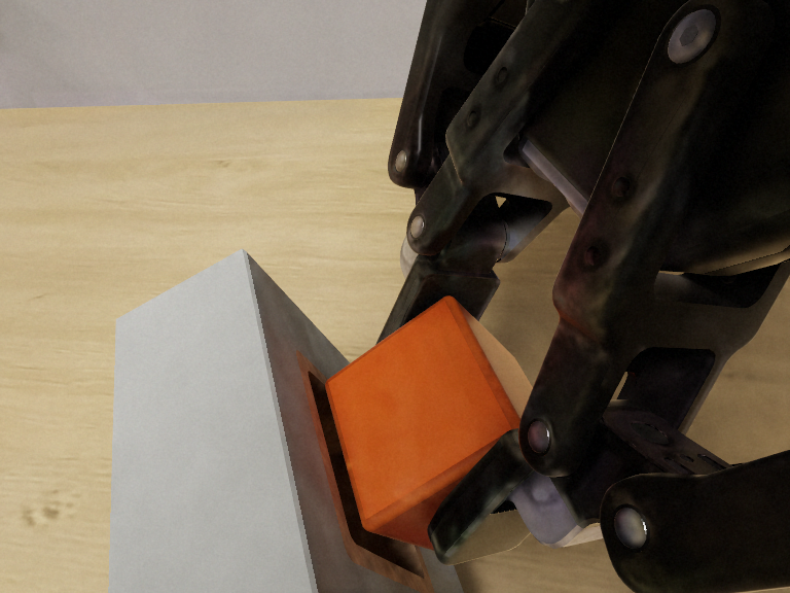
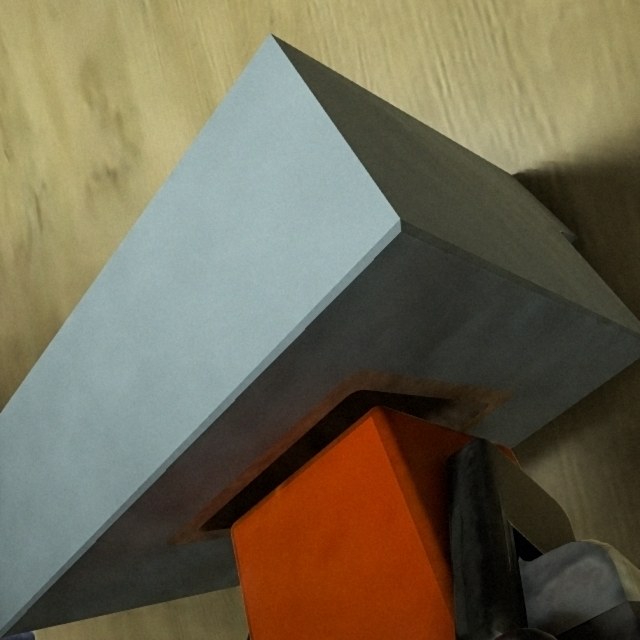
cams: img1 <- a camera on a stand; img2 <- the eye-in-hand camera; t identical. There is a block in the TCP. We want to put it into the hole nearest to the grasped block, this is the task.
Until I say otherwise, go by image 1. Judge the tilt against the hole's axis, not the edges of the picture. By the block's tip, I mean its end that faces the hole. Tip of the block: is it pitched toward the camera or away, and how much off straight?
Away, 10°
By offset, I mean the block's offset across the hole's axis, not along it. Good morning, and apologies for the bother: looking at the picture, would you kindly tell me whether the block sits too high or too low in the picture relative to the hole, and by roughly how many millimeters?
Too low, by 1.0 mm
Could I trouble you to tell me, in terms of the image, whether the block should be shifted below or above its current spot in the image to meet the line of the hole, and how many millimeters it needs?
Above, 1.0 mm
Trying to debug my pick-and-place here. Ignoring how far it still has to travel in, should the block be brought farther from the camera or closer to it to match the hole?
Closer
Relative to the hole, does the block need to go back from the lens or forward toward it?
Forward toward the lens, 3.1 mm.
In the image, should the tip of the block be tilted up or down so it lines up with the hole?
up
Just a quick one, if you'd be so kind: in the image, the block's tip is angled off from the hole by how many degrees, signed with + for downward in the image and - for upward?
+5°
